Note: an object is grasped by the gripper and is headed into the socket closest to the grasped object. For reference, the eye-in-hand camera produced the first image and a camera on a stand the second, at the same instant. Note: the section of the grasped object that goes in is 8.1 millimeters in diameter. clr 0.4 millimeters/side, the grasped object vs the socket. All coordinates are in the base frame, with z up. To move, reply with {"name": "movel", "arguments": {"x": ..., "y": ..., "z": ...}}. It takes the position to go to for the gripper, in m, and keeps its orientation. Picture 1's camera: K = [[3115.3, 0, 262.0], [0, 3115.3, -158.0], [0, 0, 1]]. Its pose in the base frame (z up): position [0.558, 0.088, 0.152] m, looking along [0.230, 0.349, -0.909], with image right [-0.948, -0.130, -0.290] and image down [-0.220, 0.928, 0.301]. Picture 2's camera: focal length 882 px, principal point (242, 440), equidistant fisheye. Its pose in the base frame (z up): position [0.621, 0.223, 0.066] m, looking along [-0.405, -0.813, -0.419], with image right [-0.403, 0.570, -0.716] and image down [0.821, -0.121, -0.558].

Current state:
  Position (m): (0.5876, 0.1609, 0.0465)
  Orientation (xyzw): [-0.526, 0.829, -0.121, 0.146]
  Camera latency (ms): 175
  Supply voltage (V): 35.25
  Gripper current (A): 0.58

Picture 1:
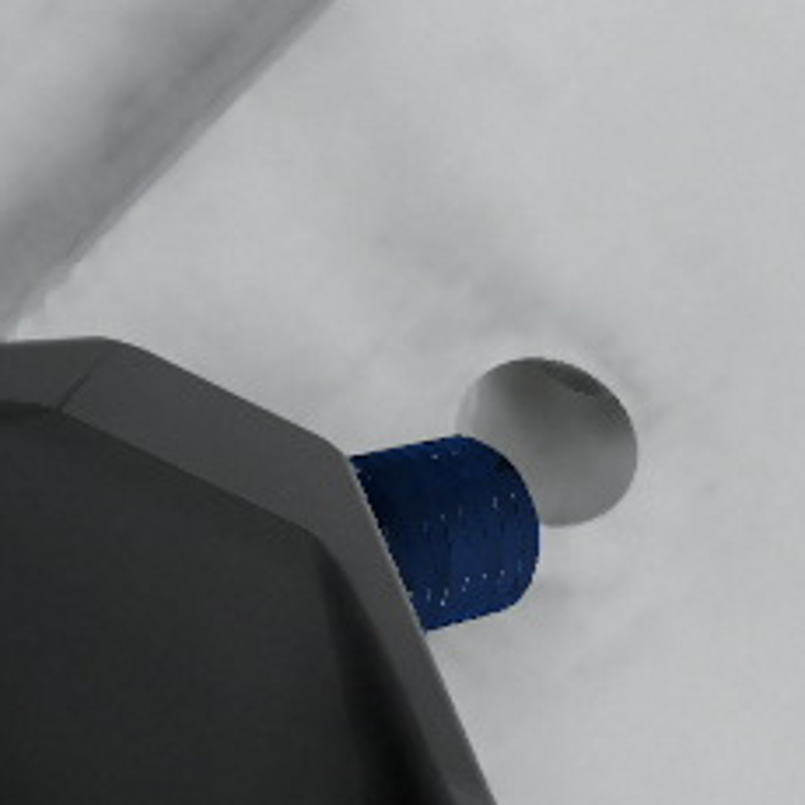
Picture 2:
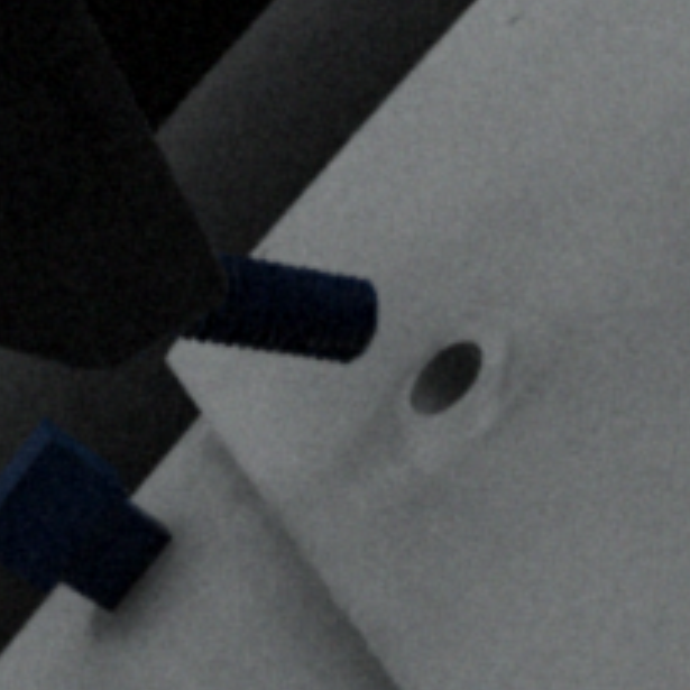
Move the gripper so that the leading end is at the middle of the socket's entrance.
{"name": "movel", "arguments": {"x": 0.5862, "y": 0.1624, "z": 0.0354}}
